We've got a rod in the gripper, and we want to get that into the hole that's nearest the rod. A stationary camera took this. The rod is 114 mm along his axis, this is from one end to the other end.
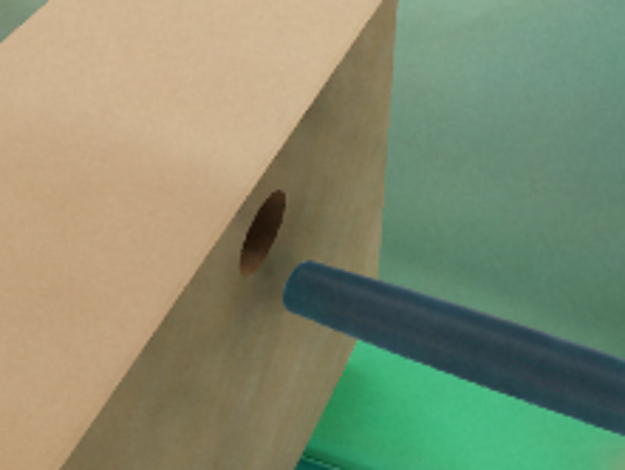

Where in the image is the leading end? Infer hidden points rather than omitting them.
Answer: (289, 282)

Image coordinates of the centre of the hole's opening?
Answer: (263, 232)

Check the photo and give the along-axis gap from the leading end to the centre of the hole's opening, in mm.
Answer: 2.7

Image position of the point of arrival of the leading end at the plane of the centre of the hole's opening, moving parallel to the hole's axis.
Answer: (264, 273)

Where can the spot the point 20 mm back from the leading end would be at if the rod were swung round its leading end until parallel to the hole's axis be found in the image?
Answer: (481, 350)

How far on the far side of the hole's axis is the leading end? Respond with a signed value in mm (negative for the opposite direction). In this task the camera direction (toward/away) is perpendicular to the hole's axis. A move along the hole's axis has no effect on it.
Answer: 5.4

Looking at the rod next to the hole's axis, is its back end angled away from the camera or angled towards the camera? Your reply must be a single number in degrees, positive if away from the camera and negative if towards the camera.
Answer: 1.8
